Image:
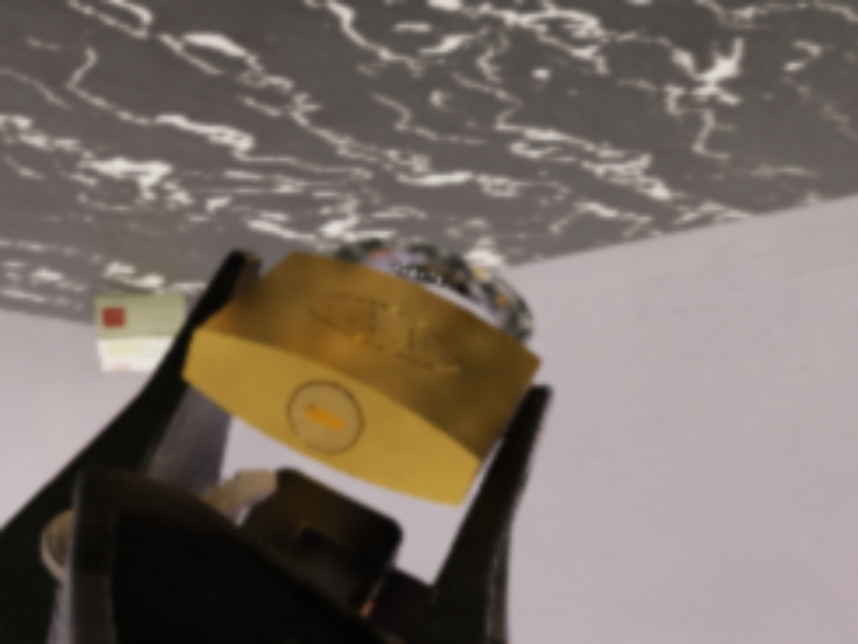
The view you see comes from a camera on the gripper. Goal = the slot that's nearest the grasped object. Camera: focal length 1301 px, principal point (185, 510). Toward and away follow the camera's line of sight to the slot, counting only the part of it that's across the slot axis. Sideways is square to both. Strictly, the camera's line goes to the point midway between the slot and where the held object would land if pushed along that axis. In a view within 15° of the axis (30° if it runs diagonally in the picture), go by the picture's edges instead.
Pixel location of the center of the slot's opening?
(324, 418)
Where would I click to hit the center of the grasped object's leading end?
(270, 476)
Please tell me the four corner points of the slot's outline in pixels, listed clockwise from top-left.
(307, 402), (345, 420), (340, 433), (303, 415)
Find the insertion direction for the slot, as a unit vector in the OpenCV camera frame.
[0.45, -0.46, 0.77]
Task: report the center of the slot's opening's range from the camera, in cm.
19.6 cm
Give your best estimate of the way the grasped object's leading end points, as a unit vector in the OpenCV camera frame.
[0.56, -0.31, 0.77]
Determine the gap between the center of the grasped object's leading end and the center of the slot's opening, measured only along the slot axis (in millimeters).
22.2 mm
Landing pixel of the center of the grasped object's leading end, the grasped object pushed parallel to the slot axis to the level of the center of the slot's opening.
(330, 410)
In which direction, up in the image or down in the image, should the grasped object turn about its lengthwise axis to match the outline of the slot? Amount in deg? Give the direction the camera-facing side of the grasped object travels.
Unclear from this view: probably between 11.0° up and 17.0° down. A closer look or another angle would help.
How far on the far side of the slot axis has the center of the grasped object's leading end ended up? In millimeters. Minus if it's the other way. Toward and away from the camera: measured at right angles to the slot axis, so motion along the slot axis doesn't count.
-1.6
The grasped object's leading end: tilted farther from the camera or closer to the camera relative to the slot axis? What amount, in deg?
farther, 1.8°
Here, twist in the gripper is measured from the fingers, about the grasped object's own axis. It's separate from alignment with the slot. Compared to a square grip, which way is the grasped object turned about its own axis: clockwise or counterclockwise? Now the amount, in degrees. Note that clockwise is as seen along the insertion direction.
Unclear from this view: somewhere between 5.0° counterclockwise and 32.0° counterclockwise. I'd look again from closer, or from another side.
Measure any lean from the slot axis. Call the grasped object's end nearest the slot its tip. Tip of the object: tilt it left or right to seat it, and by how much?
Left by 10.7°
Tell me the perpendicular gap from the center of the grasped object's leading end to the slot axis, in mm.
1.6 mm
